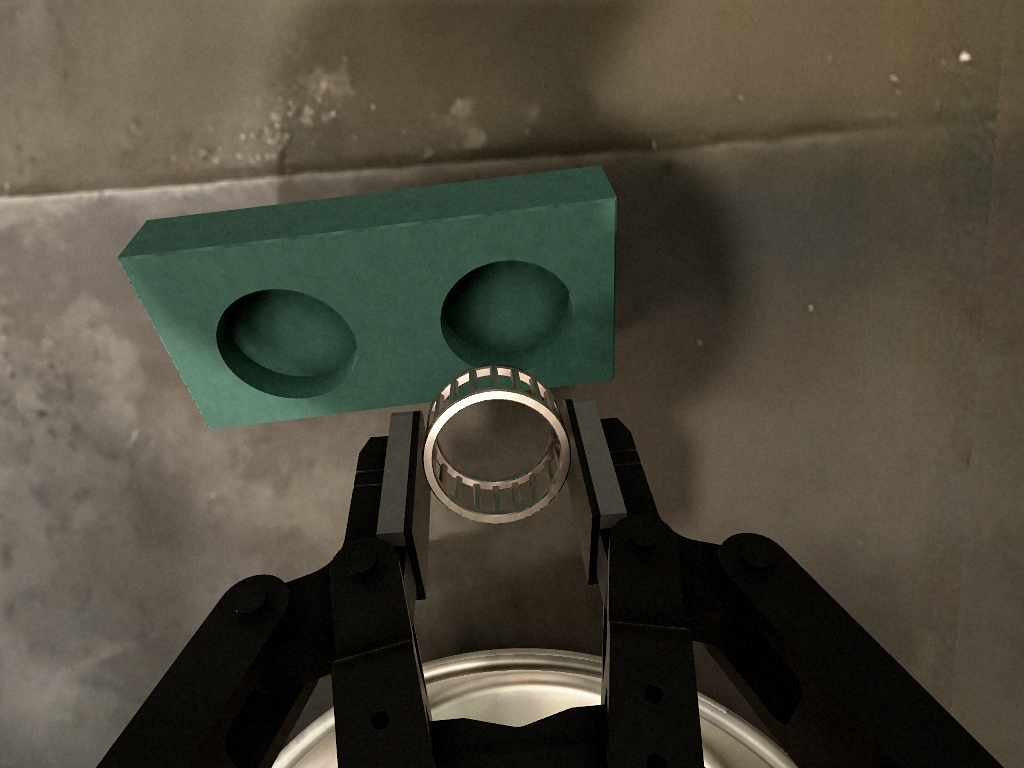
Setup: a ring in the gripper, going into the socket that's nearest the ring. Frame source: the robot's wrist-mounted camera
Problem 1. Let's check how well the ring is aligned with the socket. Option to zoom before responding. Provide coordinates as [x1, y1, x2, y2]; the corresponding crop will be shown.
[320, 160, 690, 530]
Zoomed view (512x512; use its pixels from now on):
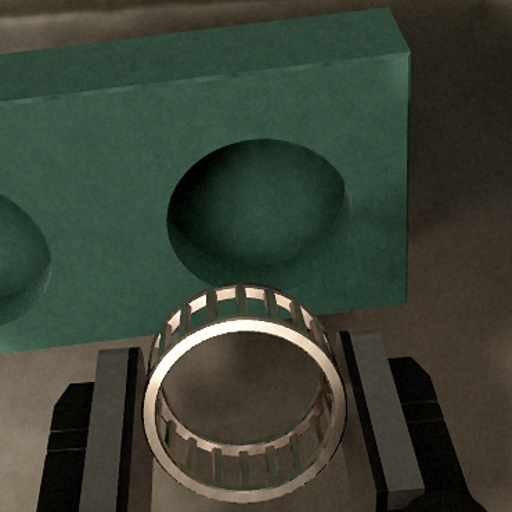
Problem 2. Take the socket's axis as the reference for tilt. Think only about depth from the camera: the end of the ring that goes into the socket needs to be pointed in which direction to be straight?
Toward the camera
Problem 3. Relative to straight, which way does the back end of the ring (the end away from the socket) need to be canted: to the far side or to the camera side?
Far side
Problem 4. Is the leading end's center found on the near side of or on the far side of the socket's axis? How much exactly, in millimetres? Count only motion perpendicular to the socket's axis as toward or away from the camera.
Far side, 6.9 mm
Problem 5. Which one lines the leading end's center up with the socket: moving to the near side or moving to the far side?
Near side
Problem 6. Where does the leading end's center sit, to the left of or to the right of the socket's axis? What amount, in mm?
Left, 6.8 mm
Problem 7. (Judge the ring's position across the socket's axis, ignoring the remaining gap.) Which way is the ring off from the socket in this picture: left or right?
left
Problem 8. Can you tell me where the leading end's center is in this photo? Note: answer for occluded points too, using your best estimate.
(241, 369)
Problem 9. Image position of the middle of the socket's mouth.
(260, 222)
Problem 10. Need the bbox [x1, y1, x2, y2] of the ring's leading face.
[148, 281, 333, 451]
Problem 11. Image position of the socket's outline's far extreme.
(267, 294)
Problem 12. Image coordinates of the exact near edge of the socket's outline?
(251, 139)
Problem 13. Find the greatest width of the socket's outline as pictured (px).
186 px
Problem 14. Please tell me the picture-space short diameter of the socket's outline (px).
154 px
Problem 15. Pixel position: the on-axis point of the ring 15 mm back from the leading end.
(244, 406)
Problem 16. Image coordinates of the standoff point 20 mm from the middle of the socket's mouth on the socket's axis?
(268, 281)
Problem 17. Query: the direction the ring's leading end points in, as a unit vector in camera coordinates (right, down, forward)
[-0.06, -0.34, 0.94]
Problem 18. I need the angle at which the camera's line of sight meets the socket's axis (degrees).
34°
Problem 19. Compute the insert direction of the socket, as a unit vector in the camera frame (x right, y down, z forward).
[-0.08, -0.63, 0.77]
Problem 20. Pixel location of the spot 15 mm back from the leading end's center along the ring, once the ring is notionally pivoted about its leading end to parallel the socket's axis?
(247, 431)
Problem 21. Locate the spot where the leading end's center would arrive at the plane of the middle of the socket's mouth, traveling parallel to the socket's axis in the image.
(230, 252)
